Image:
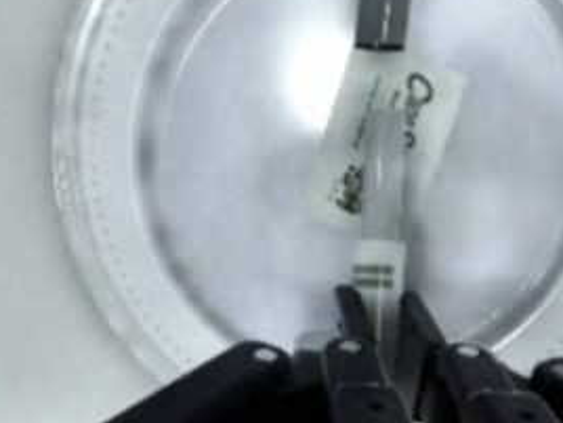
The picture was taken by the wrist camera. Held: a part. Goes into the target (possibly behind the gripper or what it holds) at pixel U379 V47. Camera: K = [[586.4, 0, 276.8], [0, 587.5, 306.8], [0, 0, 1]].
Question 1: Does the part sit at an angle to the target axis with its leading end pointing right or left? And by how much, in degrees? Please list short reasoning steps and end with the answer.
Leading end at (385,113)
50 mm back along its center line: (376,291)
If it were straight, that would be at (365,286)
The difference has a component of 10.2 px right
At about 3.44 px/mm, that's 10.2 / 3.44 = 3.0 mm
Its tail end leans asin(3.0 / 50) = 3° that way, so its leading end points left
=> left, 3 degrees

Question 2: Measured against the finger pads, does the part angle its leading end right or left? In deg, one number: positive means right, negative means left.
-1

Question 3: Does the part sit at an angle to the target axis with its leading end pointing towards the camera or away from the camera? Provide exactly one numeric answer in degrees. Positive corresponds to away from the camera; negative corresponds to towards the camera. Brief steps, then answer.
If it were straight, the part would be seen about 87° from end-on
It's seen about 72° from end-on
Its tail end leans 87 - 72 = 15° towards the camera, so its leading end points away from the camera
=> +15

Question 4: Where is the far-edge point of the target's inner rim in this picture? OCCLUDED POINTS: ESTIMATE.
(379,51)

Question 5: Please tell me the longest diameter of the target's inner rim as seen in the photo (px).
50 px

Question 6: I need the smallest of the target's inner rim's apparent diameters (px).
8 px

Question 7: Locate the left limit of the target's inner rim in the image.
(354,45)

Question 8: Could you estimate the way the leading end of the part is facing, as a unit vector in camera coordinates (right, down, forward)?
[0.05, -1.00, -0.02]

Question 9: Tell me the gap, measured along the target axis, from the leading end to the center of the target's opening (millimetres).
17.7 mm

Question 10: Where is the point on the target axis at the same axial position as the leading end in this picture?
(372,113)

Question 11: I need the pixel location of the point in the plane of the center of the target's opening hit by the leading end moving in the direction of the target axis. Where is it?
(393,45)
